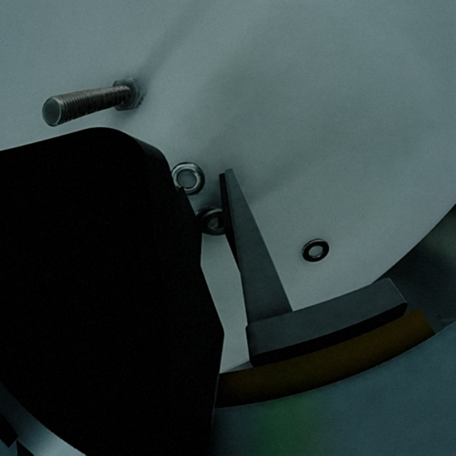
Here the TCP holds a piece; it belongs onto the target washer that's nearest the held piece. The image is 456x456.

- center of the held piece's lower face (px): (217, 221)

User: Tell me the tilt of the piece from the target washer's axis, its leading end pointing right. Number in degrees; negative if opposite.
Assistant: -11
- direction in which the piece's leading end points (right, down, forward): [-0.14, -0.74, 0.66]
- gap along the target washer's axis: 0.0092 m
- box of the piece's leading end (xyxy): [199, 209, 235, 233]

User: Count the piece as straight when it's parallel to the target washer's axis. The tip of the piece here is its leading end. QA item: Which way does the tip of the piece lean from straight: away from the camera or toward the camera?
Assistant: The tip leans 12° toward the camera.

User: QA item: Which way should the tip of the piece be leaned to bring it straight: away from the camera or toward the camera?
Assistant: The tip should be leaned 12° away from the camera.
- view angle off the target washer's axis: 34°
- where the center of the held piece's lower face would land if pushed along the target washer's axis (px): (218, 213)
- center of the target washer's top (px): (209, 221)

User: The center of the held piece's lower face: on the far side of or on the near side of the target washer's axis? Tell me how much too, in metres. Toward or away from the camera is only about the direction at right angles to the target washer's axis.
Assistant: near side, 0.0066 m

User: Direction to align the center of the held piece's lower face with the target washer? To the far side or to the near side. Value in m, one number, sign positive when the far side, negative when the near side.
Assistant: 0.0066
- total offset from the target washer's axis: 0.0082 m
